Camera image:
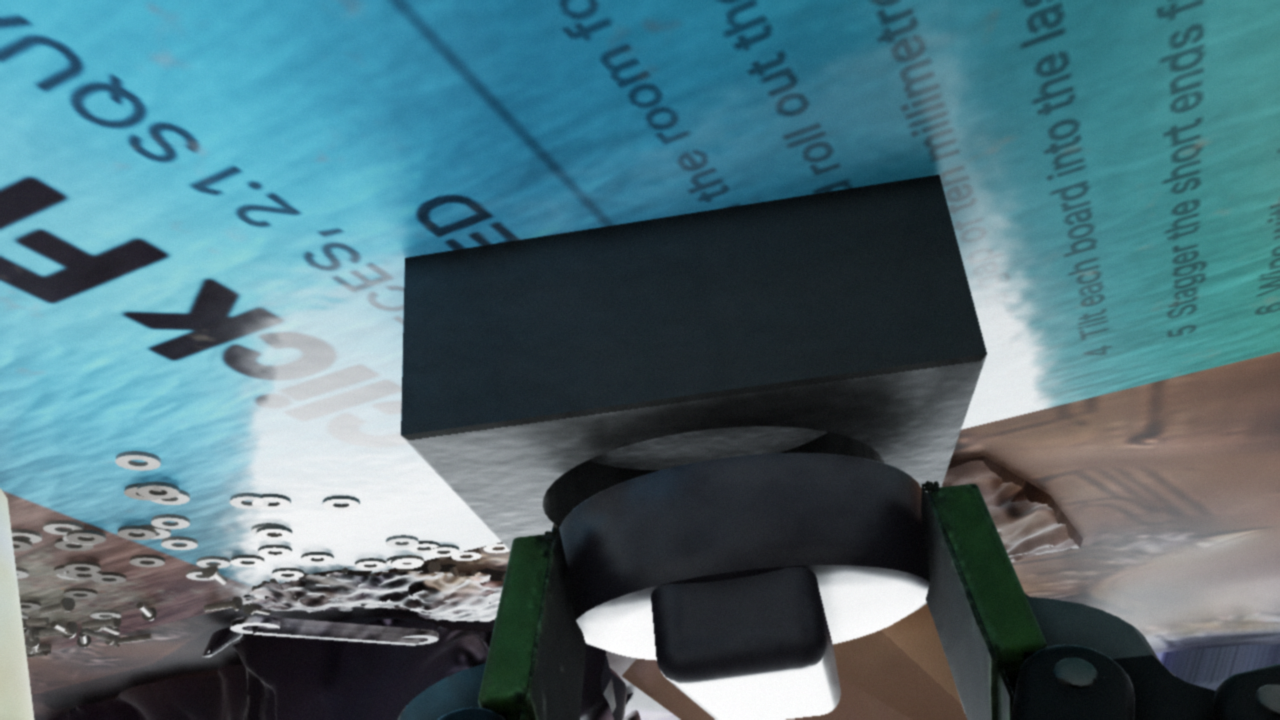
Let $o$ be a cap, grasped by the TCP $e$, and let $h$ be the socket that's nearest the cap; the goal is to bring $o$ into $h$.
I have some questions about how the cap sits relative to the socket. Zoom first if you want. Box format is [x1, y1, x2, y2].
[470, 60, 1130, 720]
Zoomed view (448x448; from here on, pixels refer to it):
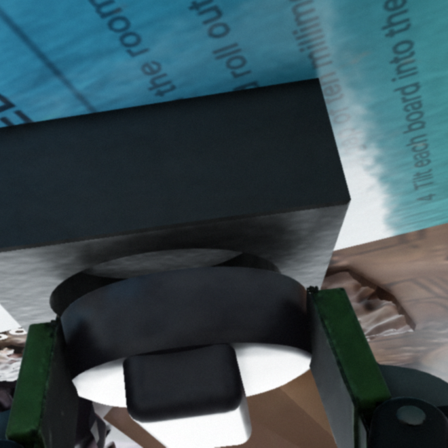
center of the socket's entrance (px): (165, 295)
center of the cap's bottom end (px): (182, 312)
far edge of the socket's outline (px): (170, 328)
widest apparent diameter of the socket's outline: 233 px
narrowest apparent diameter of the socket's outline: 78 px
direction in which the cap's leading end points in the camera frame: [-0.08, -0.89, 0.45]
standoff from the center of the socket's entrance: 9 mm
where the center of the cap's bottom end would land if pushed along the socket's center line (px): (178, 280)
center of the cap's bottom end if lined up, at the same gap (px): (169, 326)
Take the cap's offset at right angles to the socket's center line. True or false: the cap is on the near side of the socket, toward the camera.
True
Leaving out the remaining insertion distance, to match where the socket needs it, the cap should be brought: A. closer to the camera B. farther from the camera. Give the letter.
B
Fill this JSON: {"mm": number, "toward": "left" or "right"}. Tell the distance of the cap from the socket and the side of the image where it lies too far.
{"mm": 4, "toward": "right"}
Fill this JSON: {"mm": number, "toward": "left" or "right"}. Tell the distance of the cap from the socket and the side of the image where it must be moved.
{"mm": 4, "toward": "left"}
